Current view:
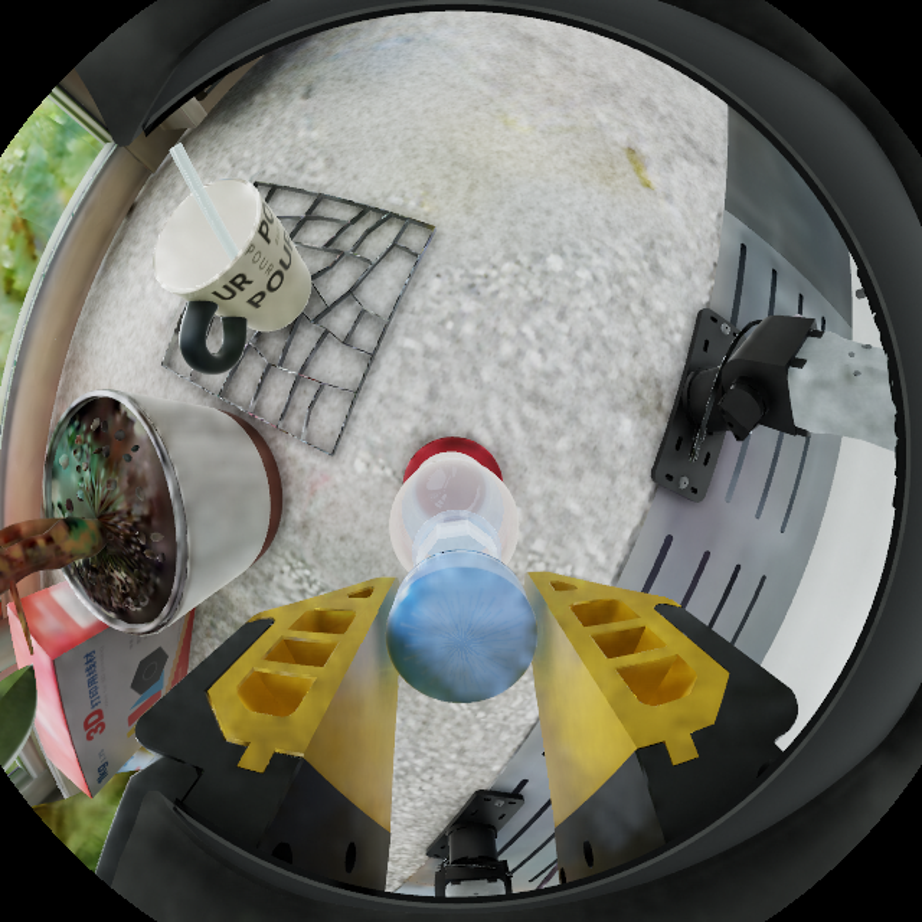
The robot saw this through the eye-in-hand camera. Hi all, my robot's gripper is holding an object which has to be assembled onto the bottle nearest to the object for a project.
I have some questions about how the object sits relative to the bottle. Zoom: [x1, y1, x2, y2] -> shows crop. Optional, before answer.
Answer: [360, 480, 590, 710]
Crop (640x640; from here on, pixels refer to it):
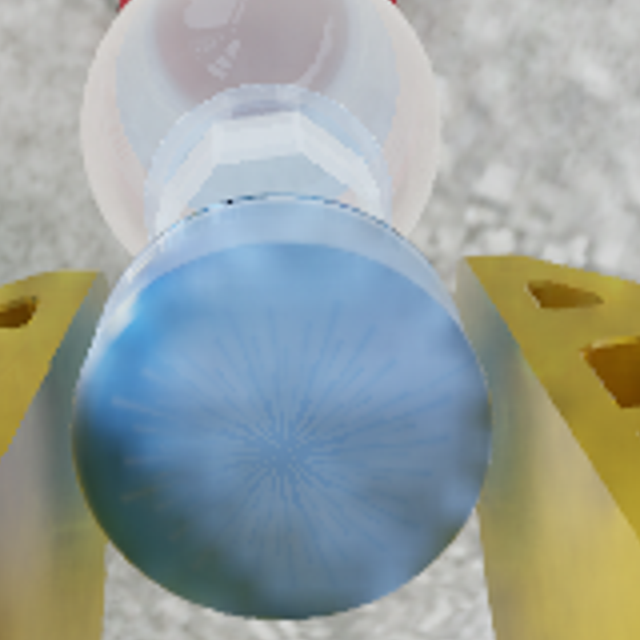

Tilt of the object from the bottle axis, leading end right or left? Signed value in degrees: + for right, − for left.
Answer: 1

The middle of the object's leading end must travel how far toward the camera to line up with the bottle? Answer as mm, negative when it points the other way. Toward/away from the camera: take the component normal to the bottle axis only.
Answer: 1.8

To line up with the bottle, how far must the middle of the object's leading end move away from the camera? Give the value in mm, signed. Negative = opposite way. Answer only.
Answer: -1.8

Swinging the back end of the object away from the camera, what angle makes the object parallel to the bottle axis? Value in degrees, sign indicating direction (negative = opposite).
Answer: 6

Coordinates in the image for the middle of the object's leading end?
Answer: (280, 368)

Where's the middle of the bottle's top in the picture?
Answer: (273, 254)

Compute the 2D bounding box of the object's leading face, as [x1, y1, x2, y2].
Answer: [98, 191, 462, 526]

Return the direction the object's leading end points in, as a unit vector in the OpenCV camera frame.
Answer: [-0.01, 0.06, 1.00]

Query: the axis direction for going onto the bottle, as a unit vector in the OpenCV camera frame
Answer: [-0.04, -0.05, 1.00]

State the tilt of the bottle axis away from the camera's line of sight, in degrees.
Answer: 19

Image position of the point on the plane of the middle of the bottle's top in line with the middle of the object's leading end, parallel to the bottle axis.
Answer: (271, 270)

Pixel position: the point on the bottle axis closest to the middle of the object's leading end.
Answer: (282, 349)
